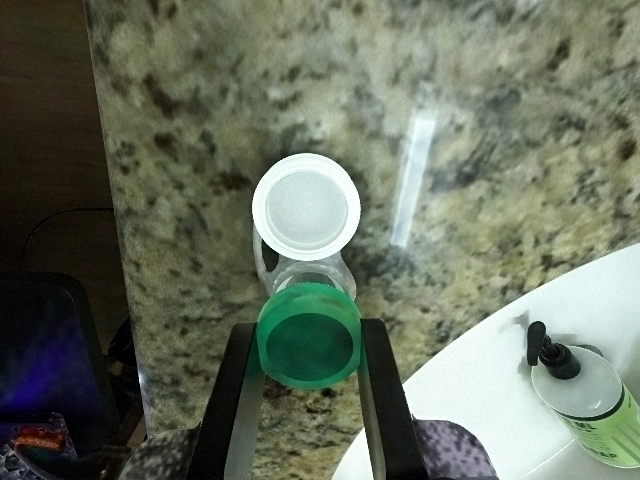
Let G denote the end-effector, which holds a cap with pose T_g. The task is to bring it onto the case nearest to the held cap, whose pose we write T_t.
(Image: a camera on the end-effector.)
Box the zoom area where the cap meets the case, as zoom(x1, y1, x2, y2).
zoom(220, 200, 390, 370)
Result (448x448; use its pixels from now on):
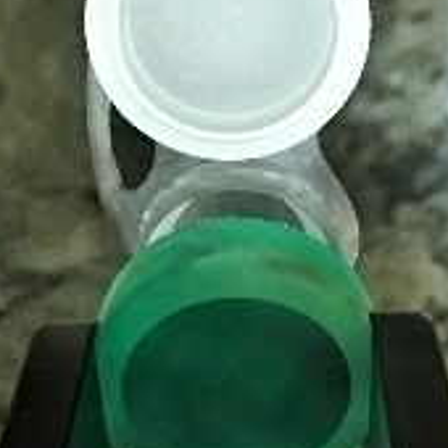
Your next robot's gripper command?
It's lined up and straight, so push it straight on.
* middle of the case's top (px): (237, 276)
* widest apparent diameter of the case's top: 213 px
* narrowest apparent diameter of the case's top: 178 px
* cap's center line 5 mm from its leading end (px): (237, 365)
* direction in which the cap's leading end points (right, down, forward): [-0.03, -0.38, 0.92]
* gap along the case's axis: 11.5 mm
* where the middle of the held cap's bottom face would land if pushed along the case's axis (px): (238, 275)
